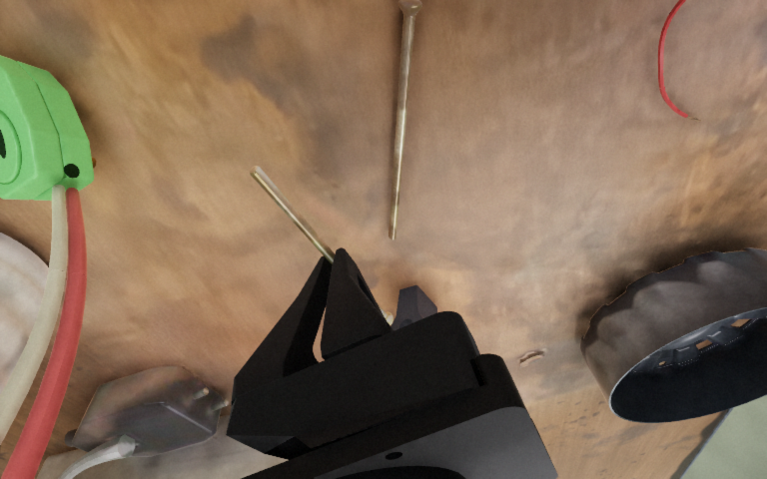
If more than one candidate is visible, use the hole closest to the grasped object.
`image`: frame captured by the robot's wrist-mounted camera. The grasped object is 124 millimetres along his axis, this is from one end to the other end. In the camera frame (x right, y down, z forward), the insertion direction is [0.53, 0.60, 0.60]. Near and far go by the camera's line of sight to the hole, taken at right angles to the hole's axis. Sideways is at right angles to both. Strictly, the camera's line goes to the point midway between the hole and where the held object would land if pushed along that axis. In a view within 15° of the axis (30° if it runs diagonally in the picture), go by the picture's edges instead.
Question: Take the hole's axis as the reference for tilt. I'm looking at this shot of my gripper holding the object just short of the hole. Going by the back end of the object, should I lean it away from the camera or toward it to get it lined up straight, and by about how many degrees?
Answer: Away from the camera, 11°
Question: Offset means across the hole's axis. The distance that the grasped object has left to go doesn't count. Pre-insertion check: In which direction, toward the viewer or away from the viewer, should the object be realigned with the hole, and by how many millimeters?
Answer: Toward the viewer, 4.3 mm
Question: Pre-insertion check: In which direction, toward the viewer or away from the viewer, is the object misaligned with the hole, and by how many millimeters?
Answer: Away from the viewer, 4.3 mm
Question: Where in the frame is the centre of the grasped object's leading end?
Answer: (387, 320)
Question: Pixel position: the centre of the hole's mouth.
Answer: (405, 326)
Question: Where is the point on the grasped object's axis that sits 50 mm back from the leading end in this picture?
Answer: (348, 276)
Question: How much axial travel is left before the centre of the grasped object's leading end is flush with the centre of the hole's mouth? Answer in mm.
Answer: 10.5 mm
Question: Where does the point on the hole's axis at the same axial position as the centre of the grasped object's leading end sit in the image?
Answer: (396, 317)
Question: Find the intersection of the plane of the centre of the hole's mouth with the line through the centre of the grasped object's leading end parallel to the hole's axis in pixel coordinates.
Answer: (396, 328)
